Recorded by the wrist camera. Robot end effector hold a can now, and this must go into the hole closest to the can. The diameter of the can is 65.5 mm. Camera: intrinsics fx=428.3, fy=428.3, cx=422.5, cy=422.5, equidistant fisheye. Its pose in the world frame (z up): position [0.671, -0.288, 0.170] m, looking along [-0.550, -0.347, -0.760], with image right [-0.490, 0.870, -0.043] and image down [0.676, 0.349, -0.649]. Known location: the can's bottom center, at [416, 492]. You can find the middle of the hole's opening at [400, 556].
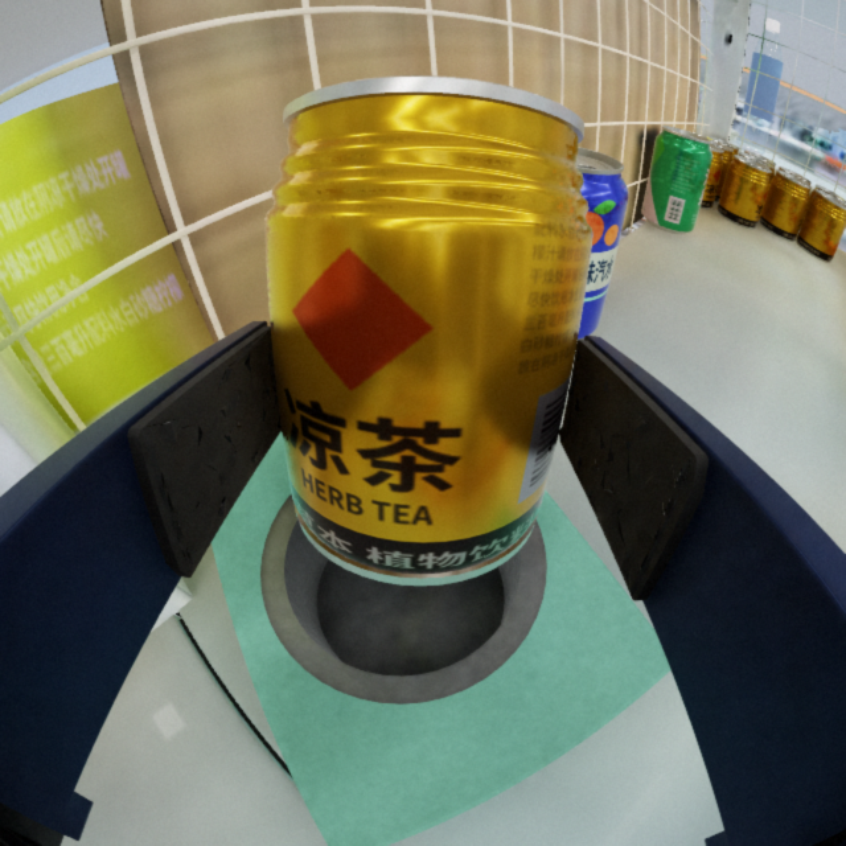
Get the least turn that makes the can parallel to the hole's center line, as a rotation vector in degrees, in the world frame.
[-6, 20, 0]
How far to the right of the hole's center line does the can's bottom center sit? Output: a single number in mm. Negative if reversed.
7.5
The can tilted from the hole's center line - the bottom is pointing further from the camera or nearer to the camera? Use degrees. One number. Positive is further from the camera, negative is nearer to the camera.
-19
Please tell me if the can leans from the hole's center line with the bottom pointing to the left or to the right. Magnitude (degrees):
Left, 8 deg
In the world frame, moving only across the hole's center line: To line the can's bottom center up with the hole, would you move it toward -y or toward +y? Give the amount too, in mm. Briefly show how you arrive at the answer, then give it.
Move to the right ≈ -7.5 mm, along [-0.62, 0.78, 0.00]
Move further from the camera ≈ -10.5 mm, along [-0.78, -0.62, 0.00]
y: -7.5 × 0.78 + -10.5 × -0.62 = 0.7 mm
Answer: +y, 0.7 mm
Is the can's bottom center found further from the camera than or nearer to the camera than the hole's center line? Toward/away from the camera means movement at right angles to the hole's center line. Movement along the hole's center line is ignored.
Further
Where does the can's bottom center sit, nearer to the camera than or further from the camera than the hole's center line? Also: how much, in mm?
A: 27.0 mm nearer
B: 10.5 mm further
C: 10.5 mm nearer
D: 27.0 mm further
B
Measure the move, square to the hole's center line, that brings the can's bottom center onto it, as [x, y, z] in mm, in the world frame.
[12.8, 0.7, 0.0]
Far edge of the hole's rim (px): [386, 460]
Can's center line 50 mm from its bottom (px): [425, 306]
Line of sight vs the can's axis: 52 deg
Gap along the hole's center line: 17.2 mm
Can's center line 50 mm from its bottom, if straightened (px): [401, 345]
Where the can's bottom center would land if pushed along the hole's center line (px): [419, 521]
